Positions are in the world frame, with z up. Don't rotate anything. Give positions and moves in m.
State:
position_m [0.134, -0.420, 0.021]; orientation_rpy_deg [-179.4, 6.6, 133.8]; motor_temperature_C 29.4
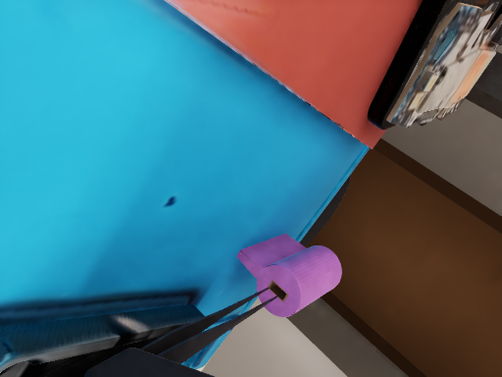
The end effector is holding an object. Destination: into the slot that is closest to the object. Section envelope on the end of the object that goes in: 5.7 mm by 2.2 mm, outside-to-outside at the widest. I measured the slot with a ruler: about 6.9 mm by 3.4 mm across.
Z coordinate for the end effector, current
0.021 m
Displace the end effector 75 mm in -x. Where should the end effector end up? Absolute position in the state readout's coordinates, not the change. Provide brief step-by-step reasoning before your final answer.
Now at [0.134, -0.420, 0.021]
Move by [-0.075, 0.000, 0.000]
x: 0.134 - 0.075 = 0.059
y: -0.420 + 0.000 = -0.420
z: 0.021 + 0.000 = 0.021
=> [0.059, -0.420, 0.021]
